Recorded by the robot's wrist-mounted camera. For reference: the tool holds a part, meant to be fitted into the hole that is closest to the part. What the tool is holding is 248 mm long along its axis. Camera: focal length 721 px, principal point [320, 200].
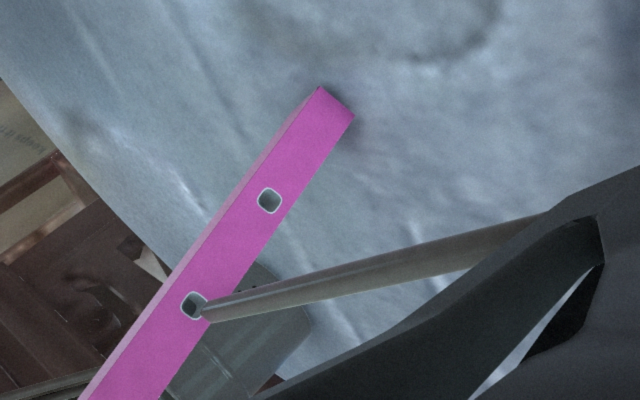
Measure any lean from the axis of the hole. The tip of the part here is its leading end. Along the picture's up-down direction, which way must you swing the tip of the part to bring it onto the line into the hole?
Upward

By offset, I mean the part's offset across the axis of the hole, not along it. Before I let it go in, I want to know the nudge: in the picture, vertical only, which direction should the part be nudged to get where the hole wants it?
Up

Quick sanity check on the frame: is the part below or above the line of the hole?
Below

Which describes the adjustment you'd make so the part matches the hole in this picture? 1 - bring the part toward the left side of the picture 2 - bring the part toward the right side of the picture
2

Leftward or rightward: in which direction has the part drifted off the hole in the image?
Leftward

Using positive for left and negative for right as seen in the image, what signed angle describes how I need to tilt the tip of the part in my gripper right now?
-8°
